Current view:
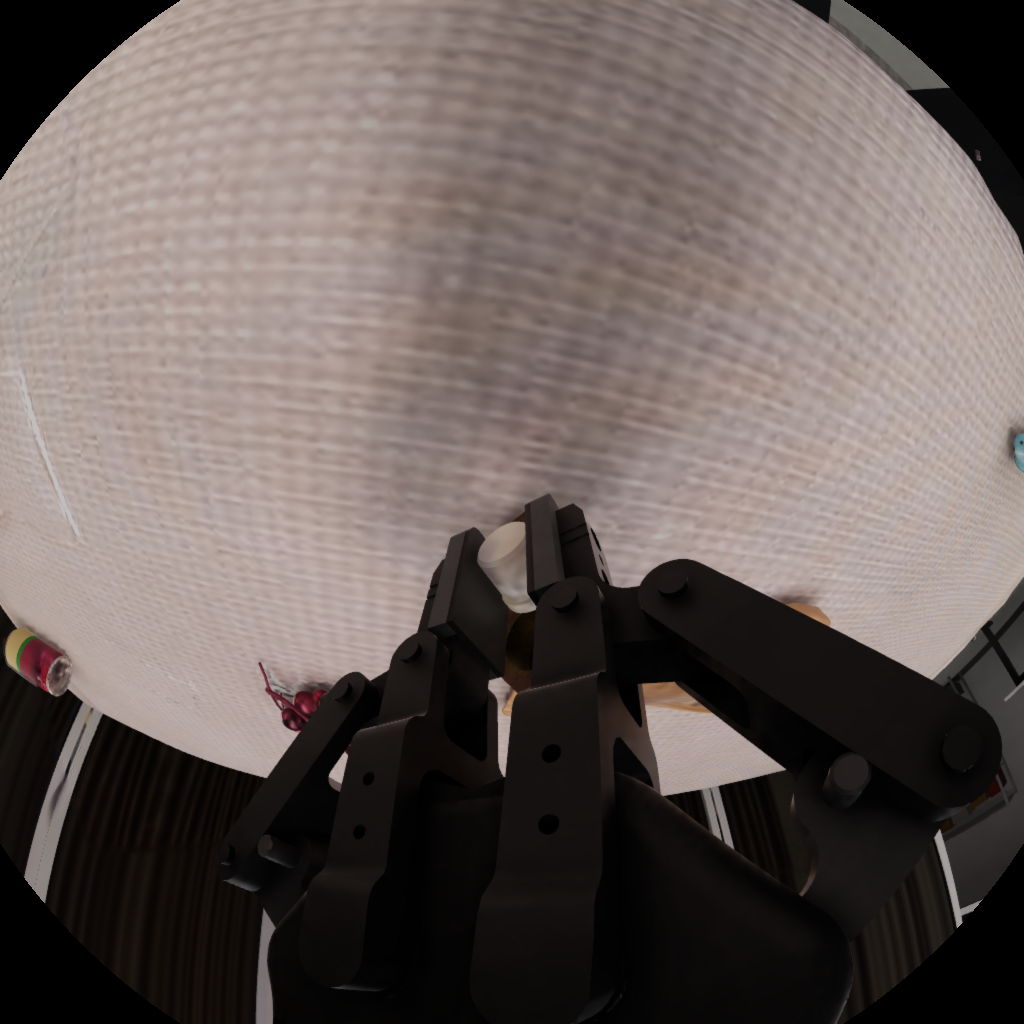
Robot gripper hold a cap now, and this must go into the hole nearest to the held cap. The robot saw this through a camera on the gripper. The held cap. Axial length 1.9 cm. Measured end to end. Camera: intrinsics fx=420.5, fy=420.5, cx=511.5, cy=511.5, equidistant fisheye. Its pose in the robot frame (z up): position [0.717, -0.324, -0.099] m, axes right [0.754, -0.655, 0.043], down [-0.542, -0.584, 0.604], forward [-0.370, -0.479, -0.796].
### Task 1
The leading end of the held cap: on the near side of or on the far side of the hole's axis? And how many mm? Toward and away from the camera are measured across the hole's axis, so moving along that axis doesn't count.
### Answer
near side, 2.1 mm

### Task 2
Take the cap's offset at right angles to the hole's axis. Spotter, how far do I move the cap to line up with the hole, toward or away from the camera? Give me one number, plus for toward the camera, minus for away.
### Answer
-2.1 mm

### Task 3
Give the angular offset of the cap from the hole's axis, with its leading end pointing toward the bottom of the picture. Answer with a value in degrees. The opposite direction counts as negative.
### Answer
14.8

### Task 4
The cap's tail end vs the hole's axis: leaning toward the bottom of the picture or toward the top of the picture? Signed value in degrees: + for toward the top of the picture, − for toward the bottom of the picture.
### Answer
14.8
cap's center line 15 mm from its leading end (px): (508, 550)

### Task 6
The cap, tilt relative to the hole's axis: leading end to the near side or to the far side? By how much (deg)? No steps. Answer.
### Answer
far side, 1.0 degrees
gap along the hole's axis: 11.7 mm
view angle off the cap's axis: 53.6 degrees
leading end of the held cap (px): (534, 589)
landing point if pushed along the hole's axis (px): (559, 608)

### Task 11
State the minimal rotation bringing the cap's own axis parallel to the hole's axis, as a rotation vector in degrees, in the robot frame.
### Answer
[8, 0, 13]
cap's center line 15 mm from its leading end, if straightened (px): (498, 561)

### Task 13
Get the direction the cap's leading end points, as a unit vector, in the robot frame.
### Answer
[-0.22, -0.97, 0.14]

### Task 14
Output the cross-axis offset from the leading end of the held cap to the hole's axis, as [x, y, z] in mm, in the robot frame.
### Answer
[-10.2, 0.0, 4.7]
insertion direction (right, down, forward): [0.66, 0.58, 0.48]
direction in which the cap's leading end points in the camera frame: [0.48, 0.76, 0.44]

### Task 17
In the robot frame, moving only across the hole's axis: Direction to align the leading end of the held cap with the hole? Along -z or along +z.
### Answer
+z

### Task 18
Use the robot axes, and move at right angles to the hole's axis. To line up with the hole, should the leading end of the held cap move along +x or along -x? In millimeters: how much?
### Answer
-x, 10.2 mm
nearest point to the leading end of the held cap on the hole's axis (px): (507, 618)
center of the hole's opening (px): (533, 636)
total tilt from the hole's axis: 14.8 degrees
